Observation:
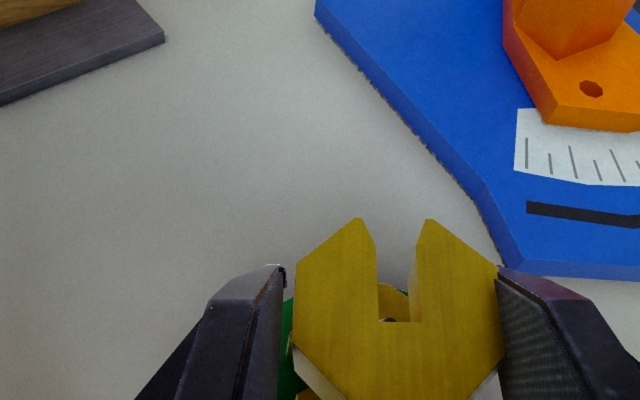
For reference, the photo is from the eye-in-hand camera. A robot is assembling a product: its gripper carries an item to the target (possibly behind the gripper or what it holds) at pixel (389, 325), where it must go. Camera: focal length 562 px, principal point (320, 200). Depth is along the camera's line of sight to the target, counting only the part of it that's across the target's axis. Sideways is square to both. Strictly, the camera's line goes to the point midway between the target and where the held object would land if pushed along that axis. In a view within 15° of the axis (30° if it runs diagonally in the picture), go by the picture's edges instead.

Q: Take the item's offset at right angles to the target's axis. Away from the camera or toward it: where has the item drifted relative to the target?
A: Toward it
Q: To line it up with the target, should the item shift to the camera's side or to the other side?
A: the other side
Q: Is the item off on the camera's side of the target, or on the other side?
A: the camera's side
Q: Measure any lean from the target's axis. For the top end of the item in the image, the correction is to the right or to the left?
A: right
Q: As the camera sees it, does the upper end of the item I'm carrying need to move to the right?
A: Yes
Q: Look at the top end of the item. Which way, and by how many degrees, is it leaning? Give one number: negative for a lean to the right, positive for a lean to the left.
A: +7°
